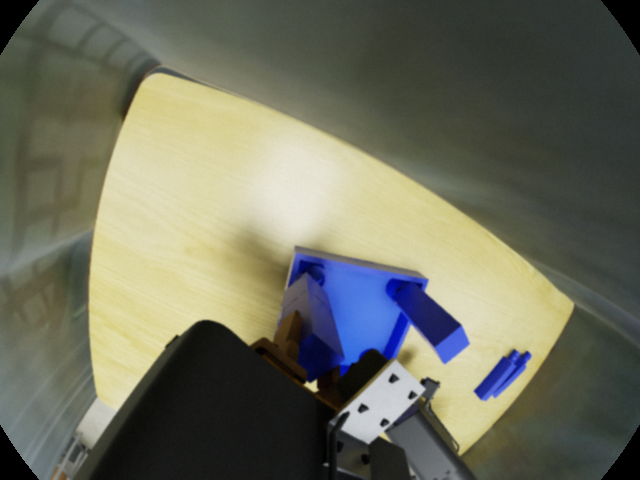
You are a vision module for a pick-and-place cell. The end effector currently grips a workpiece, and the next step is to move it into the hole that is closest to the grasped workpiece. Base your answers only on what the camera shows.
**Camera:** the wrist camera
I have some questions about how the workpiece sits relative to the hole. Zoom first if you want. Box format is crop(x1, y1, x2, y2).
crop(260, 230, 360, 330)
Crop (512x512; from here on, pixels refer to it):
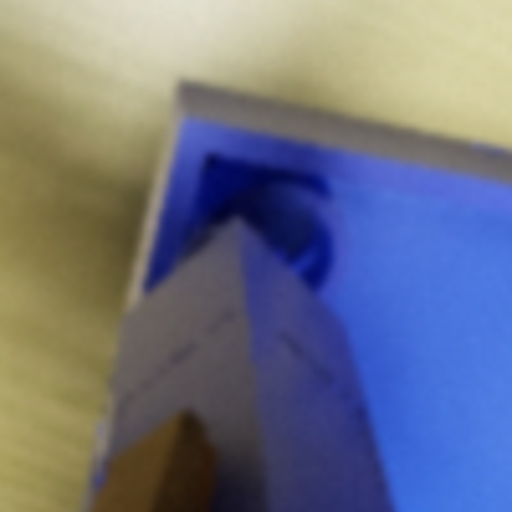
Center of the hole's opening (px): (274, 255)
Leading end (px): (228, 268)
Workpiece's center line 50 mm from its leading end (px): (238, 384)
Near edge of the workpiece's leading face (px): (218, 222)
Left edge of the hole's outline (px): (214, 267)
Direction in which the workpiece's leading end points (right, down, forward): [-0.09, -0.23, 0.97]
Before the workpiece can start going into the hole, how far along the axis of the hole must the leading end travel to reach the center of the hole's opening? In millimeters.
Unclear from this far: roughly 0 to 18 mm. A closer look would help.
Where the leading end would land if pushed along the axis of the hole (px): (228, 267)
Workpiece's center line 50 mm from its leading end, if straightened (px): (248, 384)
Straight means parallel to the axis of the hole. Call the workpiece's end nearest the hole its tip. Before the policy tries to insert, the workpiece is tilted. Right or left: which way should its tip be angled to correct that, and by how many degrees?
Left, 2 degrees
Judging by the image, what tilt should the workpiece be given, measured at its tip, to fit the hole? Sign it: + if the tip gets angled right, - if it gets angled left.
-2°
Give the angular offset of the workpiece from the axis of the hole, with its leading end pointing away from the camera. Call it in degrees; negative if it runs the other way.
0
